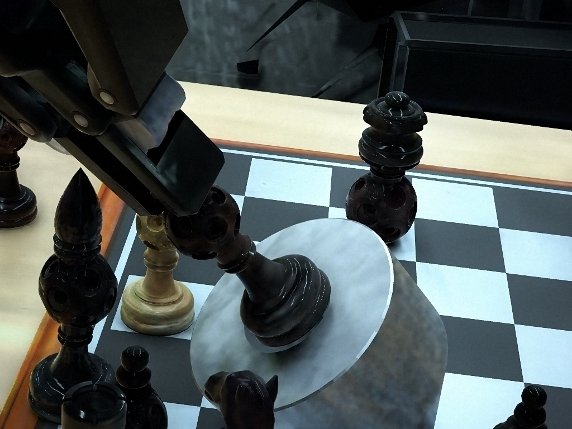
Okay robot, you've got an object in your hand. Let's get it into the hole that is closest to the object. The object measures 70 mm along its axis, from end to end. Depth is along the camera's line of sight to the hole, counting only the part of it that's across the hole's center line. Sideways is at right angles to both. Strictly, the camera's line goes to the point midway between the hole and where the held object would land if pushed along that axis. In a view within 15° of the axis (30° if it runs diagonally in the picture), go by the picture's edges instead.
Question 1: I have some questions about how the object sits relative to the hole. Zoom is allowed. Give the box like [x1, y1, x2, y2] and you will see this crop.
[150, 180, 390, 420]
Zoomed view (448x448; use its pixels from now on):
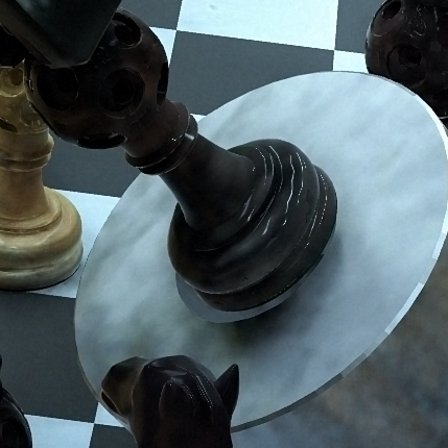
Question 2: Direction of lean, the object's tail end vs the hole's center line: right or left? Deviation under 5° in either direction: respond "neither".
neither
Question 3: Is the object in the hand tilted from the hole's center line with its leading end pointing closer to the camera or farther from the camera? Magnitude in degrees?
Closer, 5°
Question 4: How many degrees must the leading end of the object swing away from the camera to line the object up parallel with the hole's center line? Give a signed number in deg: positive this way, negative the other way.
5
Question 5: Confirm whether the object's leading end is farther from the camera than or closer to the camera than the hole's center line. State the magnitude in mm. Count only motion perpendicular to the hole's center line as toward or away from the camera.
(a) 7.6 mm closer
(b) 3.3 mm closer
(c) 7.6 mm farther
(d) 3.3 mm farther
a
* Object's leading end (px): (267, 240)
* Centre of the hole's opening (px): (255, 243)
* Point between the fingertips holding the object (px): (63, 18)
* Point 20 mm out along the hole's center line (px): (192, 173)
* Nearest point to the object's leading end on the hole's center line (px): (239, 225)
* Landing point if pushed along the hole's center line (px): (284, 258)
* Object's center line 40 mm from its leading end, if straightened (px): (134, 92)
